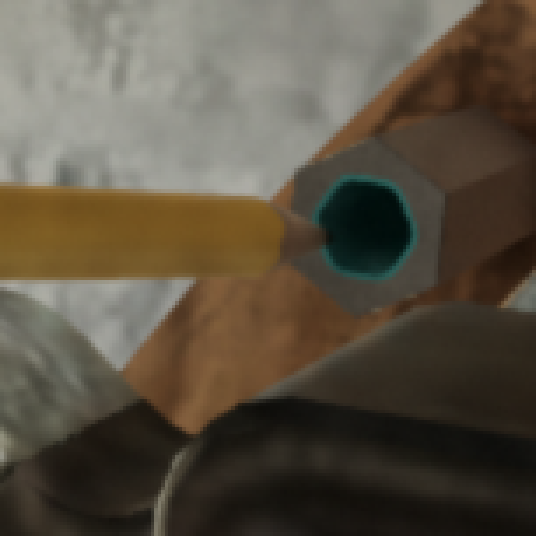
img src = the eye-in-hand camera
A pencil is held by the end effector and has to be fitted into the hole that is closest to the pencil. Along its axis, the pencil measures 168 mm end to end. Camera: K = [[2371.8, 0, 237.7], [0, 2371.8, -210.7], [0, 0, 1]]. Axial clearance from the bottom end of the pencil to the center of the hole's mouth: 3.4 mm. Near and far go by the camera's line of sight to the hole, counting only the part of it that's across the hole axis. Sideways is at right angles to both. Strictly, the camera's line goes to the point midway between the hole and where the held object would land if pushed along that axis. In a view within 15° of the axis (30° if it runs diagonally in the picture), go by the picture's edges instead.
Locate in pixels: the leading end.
(329,237)
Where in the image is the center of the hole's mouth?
(364,227)
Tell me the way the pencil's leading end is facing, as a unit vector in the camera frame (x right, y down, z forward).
[0.45, 0.17, 0.88]
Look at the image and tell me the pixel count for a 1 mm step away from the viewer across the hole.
9.9
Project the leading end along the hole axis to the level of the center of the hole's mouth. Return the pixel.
(340,233)
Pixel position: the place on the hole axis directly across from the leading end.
(354,231)
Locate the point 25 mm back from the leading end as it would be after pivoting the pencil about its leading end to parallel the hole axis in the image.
(244,273)
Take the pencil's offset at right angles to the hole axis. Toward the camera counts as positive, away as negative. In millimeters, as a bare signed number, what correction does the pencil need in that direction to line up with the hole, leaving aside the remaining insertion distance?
2.5
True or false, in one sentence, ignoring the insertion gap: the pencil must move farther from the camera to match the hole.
False, it must not move farther from the camera.
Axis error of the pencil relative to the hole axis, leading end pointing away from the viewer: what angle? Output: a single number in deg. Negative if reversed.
-4
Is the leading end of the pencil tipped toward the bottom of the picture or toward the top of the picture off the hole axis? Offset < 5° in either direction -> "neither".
Down
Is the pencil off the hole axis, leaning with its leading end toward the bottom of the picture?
Yes
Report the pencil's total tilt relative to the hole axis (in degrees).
10
